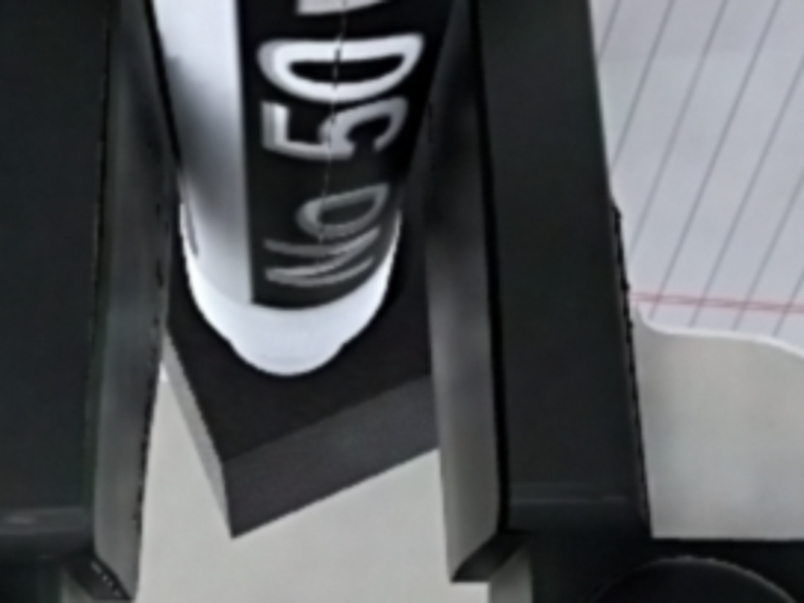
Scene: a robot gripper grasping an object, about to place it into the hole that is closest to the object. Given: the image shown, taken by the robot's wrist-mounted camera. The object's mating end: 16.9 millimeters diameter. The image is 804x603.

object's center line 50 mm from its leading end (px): x=297, y=33
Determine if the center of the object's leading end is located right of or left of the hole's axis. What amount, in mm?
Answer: left, 3 mm
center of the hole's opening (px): x=321, y=246
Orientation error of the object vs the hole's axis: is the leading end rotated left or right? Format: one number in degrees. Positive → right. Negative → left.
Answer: 0
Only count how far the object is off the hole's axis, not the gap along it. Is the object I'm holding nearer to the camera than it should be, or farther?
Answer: It's nearer than it should be.
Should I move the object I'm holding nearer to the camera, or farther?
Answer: I should move it farther.
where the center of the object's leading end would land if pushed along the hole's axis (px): x=286, y=342
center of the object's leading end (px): x=287, y=311
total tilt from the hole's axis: 1°
